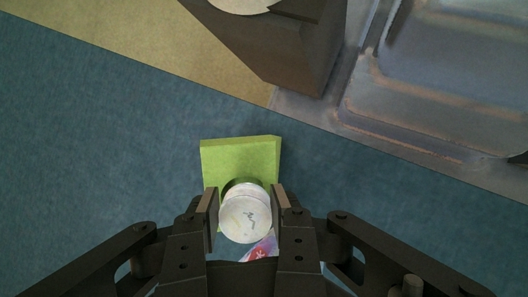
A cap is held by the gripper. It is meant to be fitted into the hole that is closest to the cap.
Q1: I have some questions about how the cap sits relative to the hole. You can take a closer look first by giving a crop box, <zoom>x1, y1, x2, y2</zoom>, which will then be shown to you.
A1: <zoom>210, 150, 310, 250</zoom>
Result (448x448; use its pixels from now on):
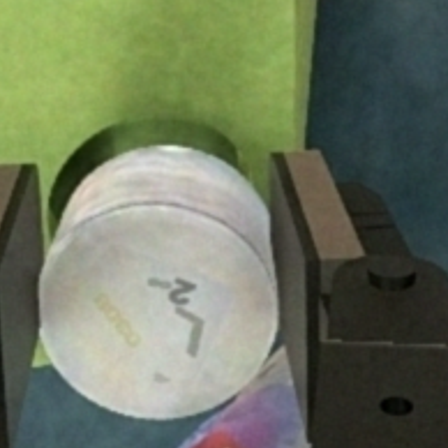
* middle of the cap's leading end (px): (167, 243)
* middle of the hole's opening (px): (152, 208)
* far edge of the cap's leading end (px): (190, 337)
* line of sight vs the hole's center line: 31°
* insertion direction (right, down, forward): [-0.22, -0.33, 0.92]
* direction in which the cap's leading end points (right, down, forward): [0.00, -0.24, 0.97]
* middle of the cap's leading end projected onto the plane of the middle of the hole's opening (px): (154, 199)

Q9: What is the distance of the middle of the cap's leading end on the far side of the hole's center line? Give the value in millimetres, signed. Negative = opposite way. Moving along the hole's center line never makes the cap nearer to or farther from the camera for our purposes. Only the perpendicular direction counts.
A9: -2

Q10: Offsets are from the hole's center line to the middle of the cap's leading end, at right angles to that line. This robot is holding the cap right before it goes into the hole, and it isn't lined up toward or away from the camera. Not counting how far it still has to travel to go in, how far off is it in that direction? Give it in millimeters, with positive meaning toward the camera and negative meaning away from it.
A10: +2 mm

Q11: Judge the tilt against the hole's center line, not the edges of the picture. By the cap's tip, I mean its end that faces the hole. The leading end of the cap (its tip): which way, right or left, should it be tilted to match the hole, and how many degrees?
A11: Left, 11°

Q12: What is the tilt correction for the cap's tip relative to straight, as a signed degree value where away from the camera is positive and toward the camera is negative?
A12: -9°

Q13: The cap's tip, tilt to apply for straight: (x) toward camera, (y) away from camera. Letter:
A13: x
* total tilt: 14°
